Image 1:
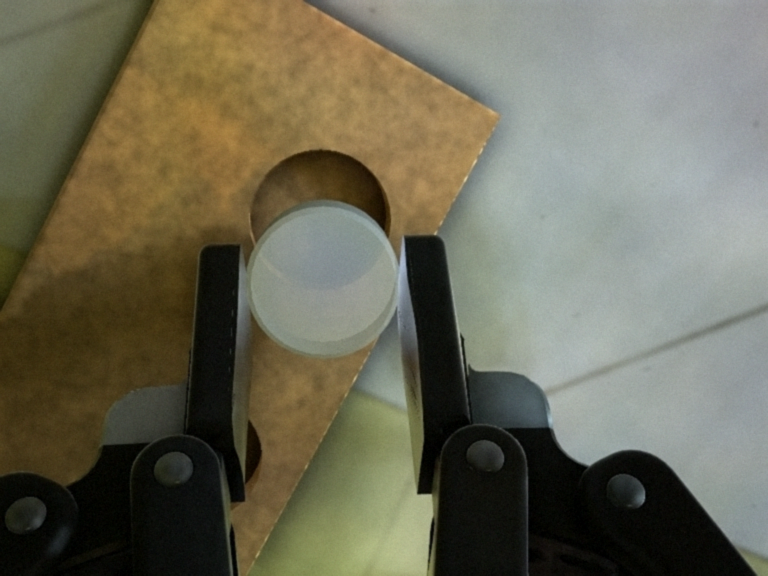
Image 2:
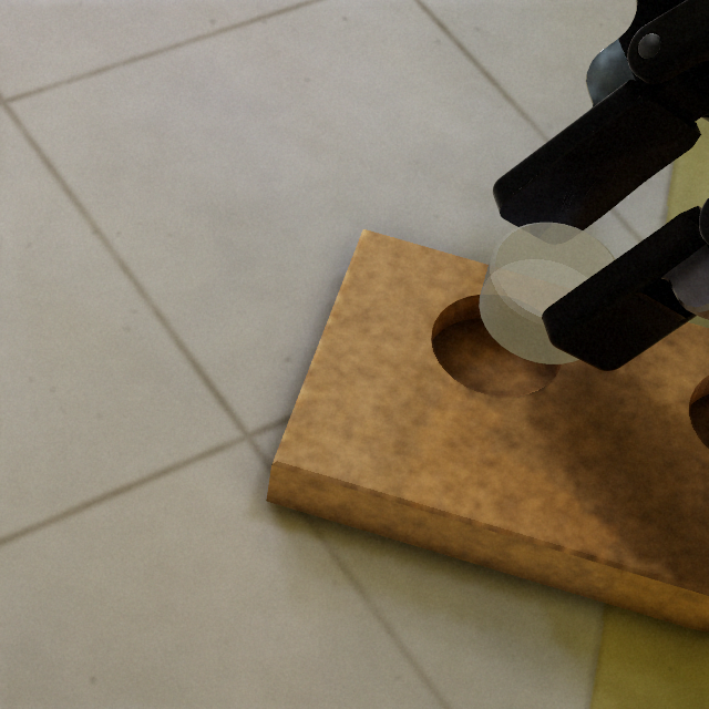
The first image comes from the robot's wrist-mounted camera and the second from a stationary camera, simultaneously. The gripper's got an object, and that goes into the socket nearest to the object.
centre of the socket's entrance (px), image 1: (320, 221)
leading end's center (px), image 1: (323, 271)
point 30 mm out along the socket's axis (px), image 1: (330, 245)
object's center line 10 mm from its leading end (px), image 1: (323, 281)
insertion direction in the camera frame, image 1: [-0.12, -0.20, 0.97]
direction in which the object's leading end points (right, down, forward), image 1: [-0.06, -0.19, 0.98]
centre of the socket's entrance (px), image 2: (497, 344)
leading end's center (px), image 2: (544, 310)
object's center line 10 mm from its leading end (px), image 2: (554, 280)
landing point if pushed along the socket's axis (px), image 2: (535, 340)
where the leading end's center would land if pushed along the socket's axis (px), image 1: (321, 262)
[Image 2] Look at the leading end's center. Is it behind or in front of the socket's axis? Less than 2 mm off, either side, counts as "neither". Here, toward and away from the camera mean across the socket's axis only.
behind
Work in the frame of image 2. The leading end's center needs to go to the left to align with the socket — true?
yes
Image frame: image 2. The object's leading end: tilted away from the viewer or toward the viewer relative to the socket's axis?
away
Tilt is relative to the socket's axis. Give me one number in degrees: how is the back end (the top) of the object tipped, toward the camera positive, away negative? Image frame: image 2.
+3°
